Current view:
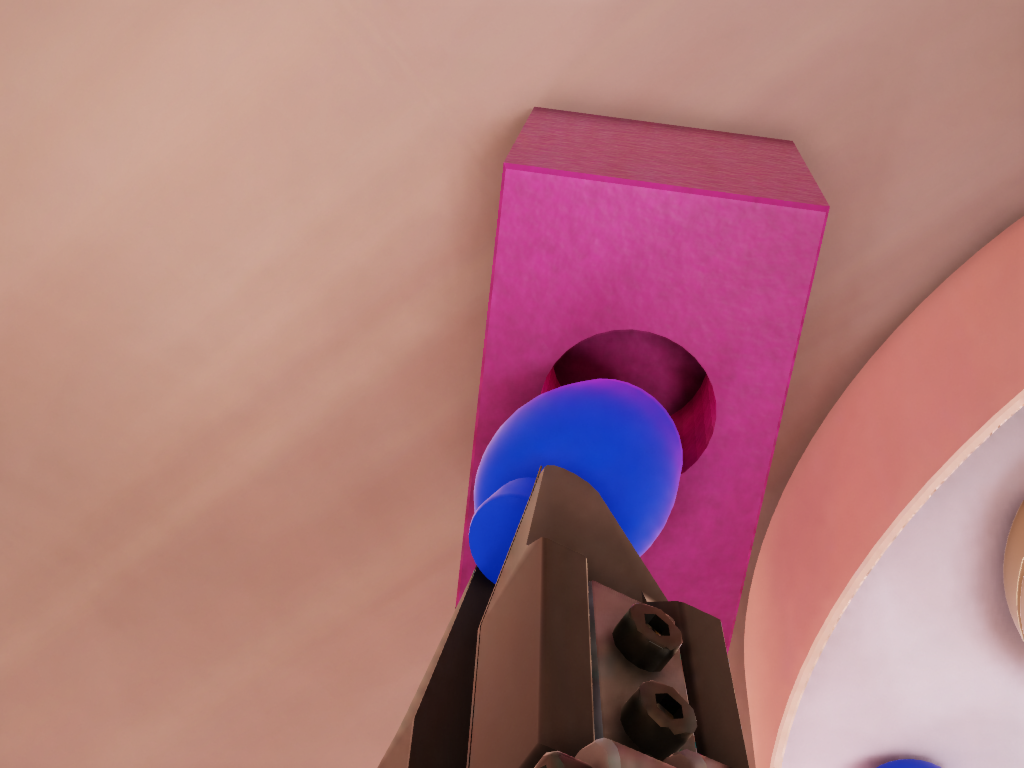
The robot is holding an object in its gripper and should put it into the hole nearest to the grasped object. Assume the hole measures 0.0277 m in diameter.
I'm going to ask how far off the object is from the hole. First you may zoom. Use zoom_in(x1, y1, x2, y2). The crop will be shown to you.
zoom_in(490, 280, 850, 640)
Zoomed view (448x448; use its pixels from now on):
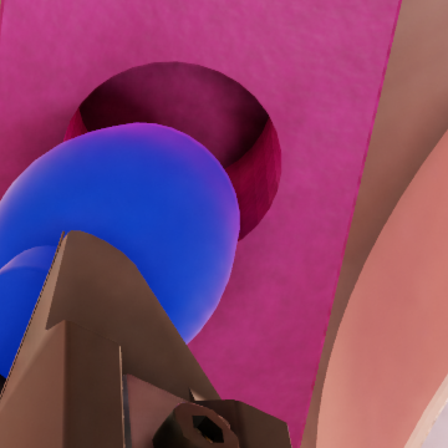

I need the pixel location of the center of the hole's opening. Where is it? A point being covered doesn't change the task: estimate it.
(170, 164)

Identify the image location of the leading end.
(150, 210)

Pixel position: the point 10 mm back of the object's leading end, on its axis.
(126, 235)

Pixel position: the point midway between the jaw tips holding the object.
(53, 298)

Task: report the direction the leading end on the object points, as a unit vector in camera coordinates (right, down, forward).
[0.37, -0.24, 0.90]

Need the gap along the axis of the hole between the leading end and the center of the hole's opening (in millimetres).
5 mm

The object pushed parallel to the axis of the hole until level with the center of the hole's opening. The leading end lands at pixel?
(152, 193)

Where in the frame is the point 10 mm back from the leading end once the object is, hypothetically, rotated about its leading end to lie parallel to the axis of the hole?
(147, 248)

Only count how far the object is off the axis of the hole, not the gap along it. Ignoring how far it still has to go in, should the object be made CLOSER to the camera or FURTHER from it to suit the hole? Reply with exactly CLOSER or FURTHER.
CLOSER

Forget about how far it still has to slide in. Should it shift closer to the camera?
Yes

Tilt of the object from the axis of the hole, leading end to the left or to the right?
Right

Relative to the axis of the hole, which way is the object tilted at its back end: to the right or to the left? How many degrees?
Left, 15.4°

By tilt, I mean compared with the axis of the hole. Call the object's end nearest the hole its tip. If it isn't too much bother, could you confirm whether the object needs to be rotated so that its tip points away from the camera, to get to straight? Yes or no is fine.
No
